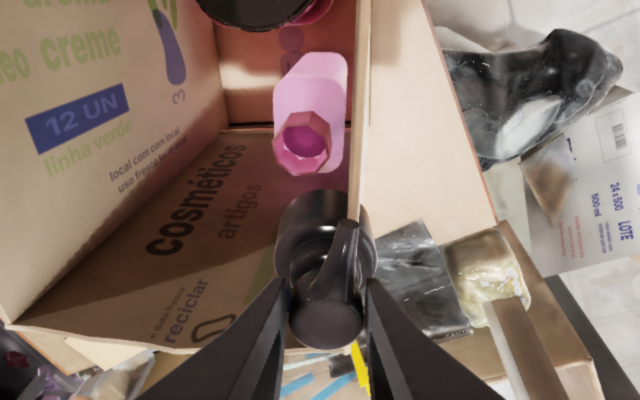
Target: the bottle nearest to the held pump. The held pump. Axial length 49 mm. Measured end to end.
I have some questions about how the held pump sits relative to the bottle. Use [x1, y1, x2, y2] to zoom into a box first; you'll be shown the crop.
[200, 70, 530, 400]
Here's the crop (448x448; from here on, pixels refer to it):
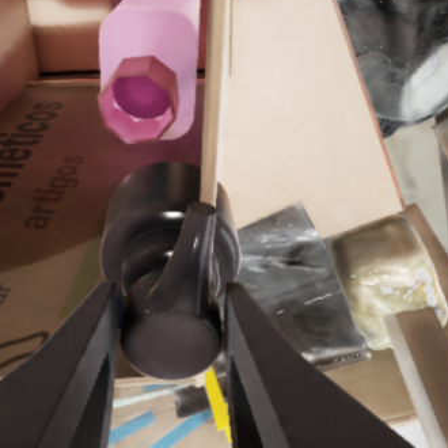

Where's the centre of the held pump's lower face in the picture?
[169, 216]

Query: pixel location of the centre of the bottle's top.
[136, 109]

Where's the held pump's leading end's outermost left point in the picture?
[108, 205]

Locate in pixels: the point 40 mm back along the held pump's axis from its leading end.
[171, 315]

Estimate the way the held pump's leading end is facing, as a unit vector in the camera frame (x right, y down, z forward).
[0.00, -0.47, 0.88]

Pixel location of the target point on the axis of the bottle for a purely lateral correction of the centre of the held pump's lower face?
[111, 182]

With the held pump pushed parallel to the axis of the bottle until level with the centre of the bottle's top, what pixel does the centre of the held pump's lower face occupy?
[180, 136]

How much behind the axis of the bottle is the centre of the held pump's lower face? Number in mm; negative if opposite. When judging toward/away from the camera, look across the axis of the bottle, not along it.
6.6

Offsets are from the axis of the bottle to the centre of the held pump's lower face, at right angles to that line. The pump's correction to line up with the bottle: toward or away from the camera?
Toward

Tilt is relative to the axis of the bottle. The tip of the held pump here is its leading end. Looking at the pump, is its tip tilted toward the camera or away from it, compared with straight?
away

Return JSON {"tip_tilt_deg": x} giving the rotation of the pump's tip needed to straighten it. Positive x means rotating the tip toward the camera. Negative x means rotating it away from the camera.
{"tip_tilt_deg": 2.3}

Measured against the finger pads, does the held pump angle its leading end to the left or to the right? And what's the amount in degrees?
Left, 1.1 degrees

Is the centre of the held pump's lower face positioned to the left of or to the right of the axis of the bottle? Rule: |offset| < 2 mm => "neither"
Right

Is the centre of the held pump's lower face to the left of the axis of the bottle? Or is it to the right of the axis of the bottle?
Right

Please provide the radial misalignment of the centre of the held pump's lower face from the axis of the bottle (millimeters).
19.3 mm
